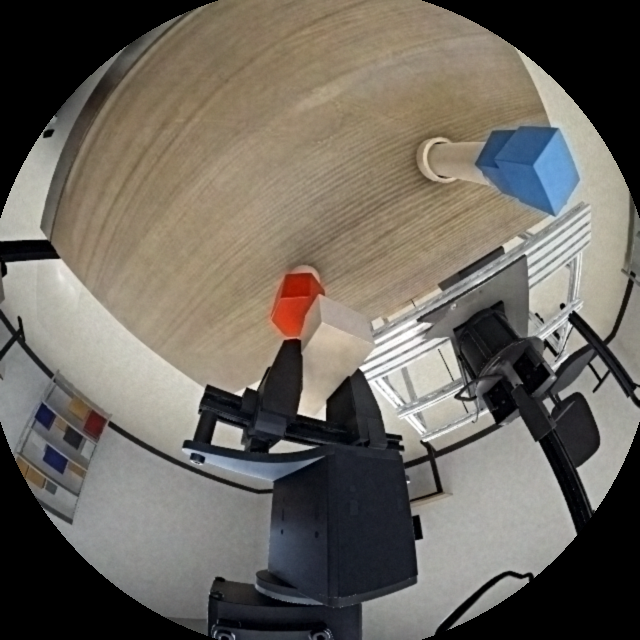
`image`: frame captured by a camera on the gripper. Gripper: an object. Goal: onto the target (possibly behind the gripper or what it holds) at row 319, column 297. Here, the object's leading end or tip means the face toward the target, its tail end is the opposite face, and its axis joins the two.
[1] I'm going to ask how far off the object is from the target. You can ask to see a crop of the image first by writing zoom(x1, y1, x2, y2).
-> zoom(230, 240, 410, 420)
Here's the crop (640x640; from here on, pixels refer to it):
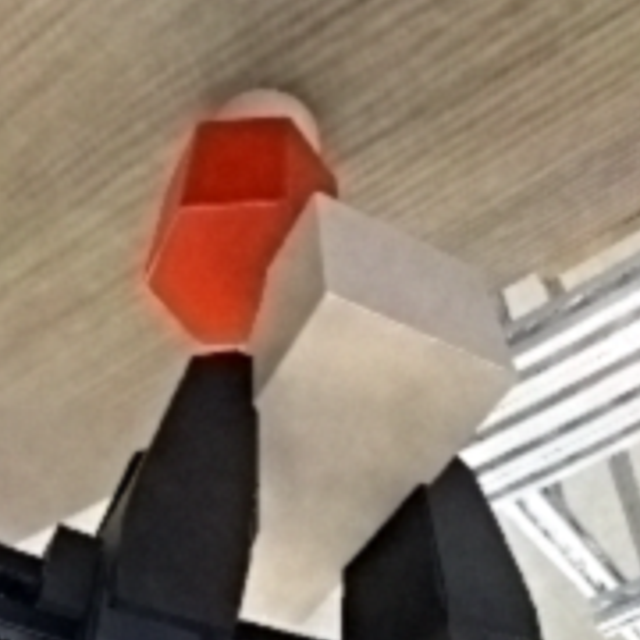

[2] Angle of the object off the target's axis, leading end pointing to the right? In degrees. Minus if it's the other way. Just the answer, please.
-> -1

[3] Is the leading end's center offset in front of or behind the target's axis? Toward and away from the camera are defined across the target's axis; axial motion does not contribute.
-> In front

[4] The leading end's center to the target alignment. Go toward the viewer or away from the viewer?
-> Away

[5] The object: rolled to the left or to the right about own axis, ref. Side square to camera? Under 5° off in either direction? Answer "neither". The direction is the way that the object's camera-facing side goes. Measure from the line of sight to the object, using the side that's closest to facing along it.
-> Right

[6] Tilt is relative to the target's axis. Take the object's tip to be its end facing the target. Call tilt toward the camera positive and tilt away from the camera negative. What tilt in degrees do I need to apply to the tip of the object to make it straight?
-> +5°

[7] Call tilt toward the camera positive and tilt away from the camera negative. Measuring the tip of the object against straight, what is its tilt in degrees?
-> -5°

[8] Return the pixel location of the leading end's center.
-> (302, 373)

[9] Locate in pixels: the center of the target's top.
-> (241, 281)

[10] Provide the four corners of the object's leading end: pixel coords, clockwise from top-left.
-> (314, 188), (477, 266), (294, 510), (154, 462)

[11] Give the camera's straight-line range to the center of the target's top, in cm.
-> 17.8 cm

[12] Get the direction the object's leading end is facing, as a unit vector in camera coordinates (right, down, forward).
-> [-0.05, -0.54, 0.84]

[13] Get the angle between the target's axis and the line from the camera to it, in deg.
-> 37

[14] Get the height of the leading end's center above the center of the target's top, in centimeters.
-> 3.99

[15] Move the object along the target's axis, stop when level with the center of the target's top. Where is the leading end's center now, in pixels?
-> (301, 241)

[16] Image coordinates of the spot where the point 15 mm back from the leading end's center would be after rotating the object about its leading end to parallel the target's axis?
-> (303, 439)
